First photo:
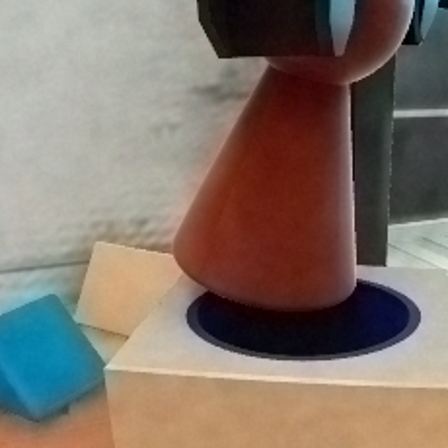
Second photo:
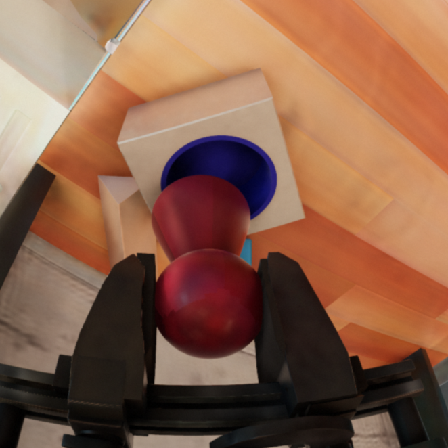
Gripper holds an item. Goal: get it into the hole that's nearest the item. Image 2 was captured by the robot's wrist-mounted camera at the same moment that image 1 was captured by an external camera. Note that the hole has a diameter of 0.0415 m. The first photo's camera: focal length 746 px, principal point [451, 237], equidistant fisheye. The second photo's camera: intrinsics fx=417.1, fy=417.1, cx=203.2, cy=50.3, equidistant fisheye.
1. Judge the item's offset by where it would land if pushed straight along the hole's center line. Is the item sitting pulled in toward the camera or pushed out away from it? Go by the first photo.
Pushed out away from the camera, 12.1 mm.

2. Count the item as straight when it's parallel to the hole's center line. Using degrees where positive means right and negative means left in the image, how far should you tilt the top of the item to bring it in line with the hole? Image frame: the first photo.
-12°

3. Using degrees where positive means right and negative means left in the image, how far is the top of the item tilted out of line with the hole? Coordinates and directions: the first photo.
12°

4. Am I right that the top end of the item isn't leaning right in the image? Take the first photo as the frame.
No

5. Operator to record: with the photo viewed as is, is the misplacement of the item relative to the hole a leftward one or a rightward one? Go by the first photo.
Leftward

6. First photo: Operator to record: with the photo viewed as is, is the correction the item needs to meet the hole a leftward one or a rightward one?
Rightward

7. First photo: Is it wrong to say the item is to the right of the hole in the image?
Yes

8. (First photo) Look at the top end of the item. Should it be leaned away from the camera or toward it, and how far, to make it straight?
Away from the camera, 8 degrees
